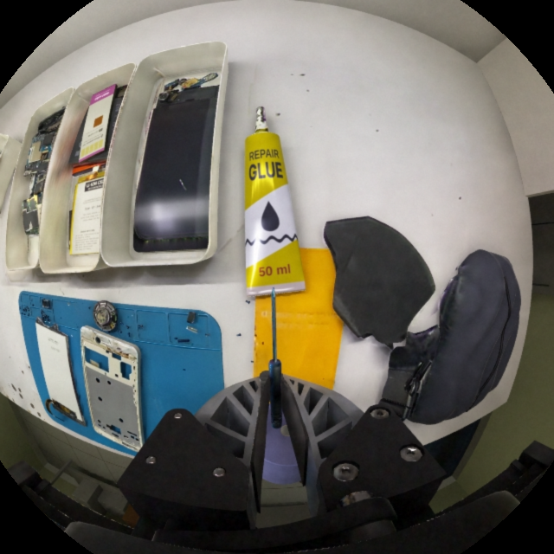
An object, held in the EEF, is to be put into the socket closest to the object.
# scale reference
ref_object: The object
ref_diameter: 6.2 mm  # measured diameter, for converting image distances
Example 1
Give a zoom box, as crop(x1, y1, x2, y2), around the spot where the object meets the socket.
crop(230, 370, 330, 470)
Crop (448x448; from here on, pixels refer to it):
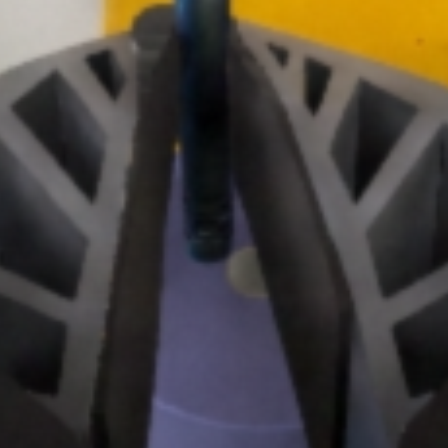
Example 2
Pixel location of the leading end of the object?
(209, 249)
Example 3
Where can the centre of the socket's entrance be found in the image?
(257, 271)
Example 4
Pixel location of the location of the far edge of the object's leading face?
(212, 233)
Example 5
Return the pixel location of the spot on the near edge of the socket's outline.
(255, 294)
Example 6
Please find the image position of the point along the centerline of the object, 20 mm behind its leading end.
(205, 138)
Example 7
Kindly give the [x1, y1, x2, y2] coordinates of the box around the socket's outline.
[229, 249, 285, 294]
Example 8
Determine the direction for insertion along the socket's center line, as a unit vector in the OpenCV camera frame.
[-0.05, 0.94, 0.35]
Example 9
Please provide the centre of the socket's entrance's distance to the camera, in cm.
14.8 cm
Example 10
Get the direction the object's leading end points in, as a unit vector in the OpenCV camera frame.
[0.02, 0.98, 0.17]
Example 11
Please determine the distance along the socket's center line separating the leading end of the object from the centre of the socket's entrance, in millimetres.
8 mm
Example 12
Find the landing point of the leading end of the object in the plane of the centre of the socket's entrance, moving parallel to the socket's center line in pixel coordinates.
(205, 281)
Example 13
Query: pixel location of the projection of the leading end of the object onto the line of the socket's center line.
(263, 239)
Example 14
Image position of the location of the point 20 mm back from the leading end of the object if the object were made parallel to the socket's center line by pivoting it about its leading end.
(218, 159)
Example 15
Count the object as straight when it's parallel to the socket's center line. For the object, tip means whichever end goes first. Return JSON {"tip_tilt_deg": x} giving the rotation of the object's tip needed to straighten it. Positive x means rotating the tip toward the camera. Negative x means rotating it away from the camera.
{"tip_tilt_deg": -10}
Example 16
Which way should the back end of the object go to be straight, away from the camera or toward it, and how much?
Toward the camera, 10 degrees.
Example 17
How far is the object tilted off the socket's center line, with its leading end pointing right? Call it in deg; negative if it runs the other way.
5
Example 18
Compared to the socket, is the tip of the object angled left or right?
Right.
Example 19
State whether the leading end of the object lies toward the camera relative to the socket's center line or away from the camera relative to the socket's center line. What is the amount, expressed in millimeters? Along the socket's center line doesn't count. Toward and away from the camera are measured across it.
toward, 3 mm
